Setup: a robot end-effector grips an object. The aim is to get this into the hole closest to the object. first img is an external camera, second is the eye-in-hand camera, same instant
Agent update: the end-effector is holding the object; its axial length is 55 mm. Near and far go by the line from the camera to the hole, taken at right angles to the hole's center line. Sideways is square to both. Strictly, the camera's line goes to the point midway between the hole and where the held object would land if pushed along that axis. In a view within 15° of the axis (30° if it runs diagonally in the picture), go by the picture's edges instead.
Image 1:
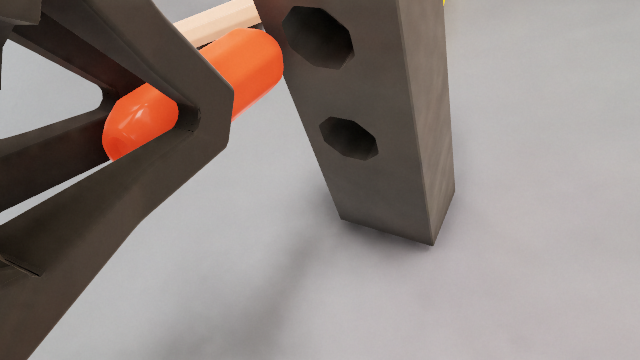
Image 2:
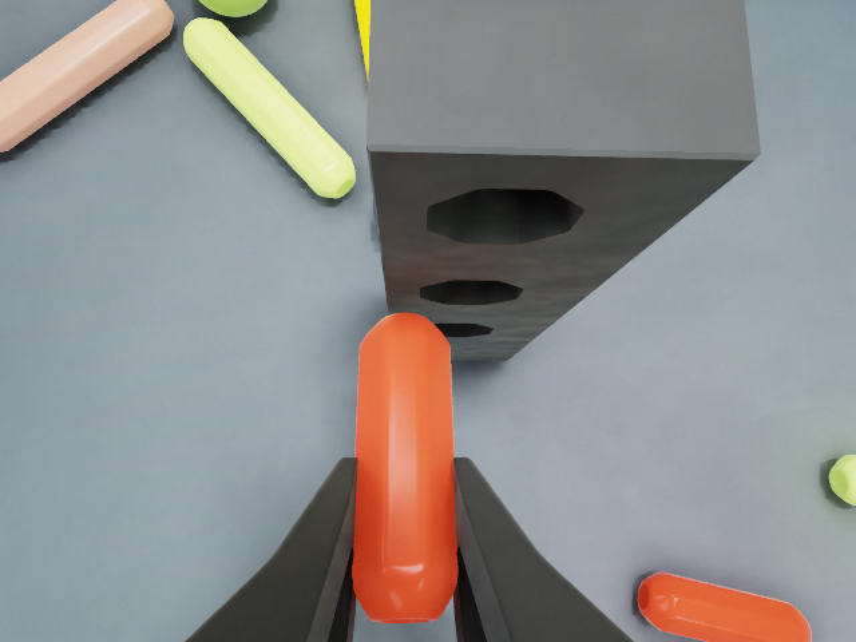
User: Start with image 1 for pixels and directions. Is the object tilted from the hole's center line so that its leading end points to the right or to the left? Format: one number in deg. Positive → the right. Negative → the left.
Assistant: +11.7
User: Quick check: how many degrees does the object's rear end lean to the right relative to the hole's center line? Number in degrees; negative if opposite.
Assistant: -11.7
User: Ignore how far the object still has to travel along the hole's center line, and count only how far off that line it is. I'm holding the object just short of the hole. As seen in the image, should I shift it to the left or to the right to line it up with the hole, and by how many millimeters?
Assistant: To the right, 9.7 mm
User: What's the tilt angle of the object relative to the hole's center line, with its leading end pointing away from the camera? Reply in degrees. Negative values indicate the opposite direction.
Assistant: +14.6
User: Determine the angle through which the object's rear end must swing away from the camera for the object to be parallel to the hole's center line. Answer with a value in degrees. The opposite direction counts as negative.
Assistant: +14.6
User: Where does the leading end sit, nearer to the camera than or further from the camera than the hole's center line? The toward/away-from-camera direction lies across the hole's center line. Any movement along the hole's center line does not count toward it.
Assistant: further
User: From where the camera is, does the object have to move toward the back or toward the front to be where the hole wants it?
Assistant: front
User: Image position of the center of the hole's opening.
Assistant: (317, 39)
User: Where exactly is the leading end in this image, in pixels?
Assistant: (265, 51)
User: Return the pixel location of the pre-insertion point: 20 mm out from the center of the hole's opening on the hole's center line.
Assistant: (283, 90)
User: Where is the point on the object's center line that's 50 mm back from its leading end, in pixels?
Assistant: (137, 142)
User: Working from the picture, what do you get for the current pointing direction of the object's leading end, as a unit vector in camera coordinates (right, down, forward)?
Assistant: [0.48, -0.56, 0.68]
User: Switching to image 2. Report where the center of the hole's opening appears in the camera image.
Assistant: (470, 293)
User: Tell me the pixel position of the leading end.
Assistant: (405, 325)
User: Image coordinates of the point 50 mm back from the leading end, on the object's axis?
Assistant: (404, 590)
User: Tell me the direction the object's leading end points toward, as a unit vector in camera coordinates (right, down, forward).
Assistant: [-0.02, -0.87, 0.50]
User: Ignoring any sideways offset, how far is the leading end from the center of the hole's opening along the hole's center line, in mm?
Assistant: 6.9 mm
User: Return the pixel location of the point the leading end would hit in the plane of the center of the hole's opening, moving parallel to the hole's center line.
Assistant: (405, 293)
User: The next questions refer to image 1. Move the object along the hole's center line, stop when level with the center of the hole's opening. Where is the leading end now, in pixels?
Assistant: (277, 35)
